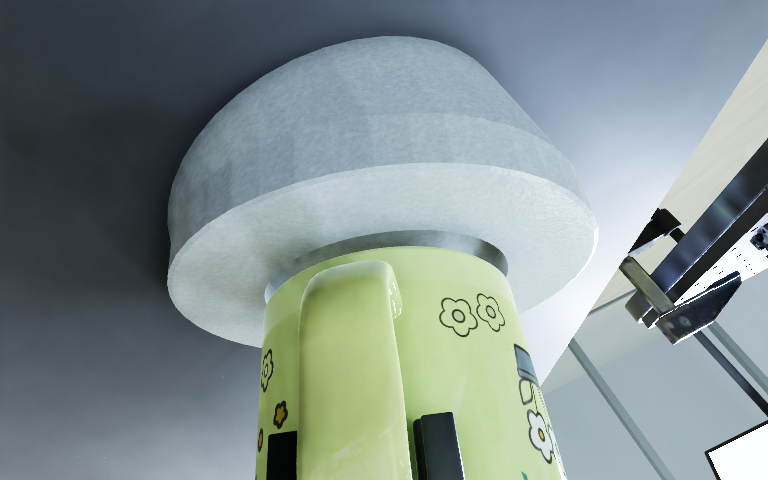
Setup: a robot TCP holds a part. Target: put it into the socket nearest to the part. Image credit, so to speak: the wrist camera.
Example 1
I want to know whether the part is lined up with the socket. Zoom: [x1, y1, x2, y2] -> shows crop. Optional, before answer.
[170, 10, 640, 480]
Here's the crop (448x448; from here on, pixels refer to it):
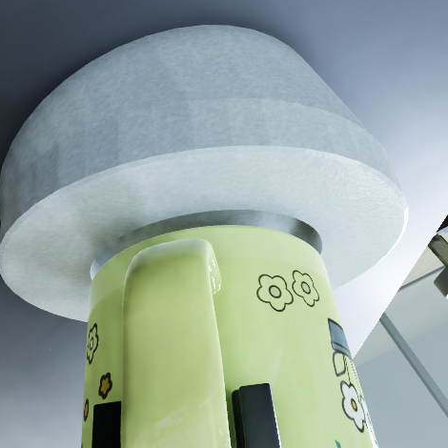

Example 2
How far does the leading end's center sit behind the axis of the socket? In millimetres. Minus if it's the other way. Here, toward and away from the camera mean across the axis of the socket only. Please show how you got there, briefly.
Leading end at (208, 287), socket at (207, 268)
Gap along the axis ≈ 9.9 mm
Pushed straight in, it lands at (204, 262)
Its miss has a component of 6.2 px toward the viewer
Scale that way ≈ 1.05 px/mm
Offset = 6.2 / 1.05 = 5.9 mm
So: -5.9

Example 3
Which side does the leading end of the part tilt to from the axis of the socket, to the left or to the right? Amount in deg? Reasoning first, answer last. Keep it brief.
Leading end at (208, 287)
50 mm back along its center line: (225, 437)
If it were straight, that would be at (228, 439)
The difference has a component of 2.6 px to the left
At about 3.27 px/mm, that's 2.6 / 3.27 = 0.8 mm
Its back end leans asin(0.8 / 50) = 1° that way, so its leading end points to the right
So: 1 degree right

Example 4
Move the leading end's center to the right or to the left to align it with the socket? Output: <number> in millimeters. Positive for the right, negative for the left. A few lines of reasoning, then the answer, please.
Leading end at (208, 287), socket at (207, 268)
Gap along the axis ≈ 9.9 mm
Pushed straight in, it lands at (204, 262)
Its miss has a component of 2.2 px to the left
Scale that way ≈ 2.66 px/mm
Offset = 2.2 / 2.66 = 0.8 mm
So: 0.8
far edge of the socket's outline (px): (212, 305)
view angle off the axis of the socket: 67 degrees
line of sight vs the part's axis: 64 degrees
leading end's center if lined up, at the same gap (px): (211, 293)
